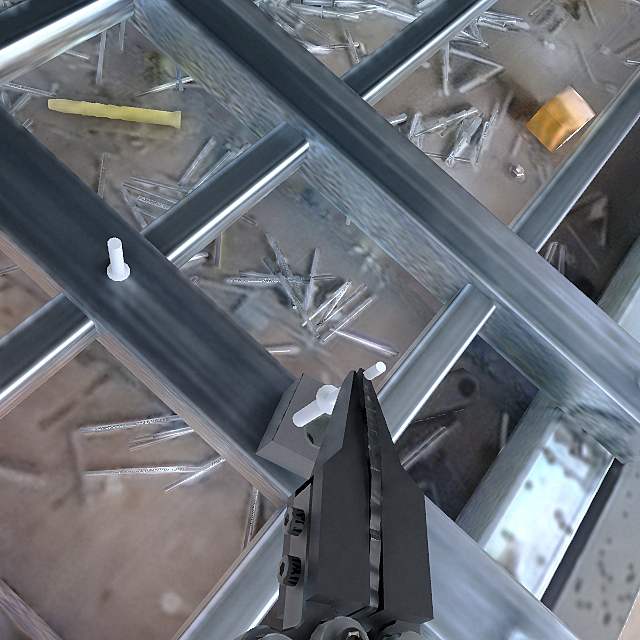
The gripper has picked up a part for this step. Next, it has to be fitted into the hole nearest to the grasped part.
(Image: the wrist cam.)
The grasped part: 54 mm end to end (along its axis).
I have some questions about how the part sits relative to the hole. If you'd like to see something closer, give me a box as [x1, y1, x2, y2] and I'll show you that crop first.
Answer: [240, 360, 370, 490]
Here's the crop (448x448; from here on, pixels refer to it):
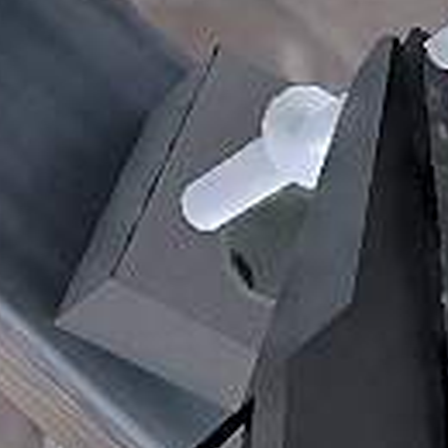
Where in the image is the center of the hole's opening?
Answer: (281,243)
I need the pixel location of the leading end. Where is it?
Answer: (204,204)
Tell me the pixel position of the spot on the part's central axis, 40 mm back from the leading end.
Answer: (395,80)
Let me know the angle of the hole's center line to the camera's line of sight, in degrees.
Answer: 18.3°
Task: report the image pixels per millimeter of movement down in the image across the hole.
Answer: 10.0
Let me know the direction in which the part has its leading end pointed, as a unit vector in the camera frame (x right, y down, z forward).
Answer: [-0.40, 0.39, 0.83]
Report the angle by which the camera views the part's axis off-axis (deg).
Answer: 26.0°
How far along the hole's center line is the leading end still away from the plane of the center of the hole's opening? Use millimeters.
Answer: 9.4 mm
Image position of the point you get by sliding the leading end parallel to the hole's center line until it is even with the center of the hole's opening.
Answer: (182,222)
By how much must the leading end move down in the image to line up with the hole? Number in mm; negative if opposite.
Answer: +1.7
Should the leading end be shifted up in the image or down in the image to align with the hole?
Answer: Down
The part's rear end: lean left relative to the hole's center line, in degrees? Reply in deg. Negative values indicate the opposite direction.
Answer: -8.2
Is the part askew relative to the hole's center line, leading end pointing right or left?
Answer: Left
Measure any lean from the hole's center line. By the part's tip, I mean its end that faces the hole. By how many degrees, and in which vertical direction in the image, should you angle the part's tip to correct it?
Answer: 4.0° up
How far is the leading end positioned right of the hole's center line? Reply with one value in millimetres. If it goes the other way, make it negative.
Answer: -10.2
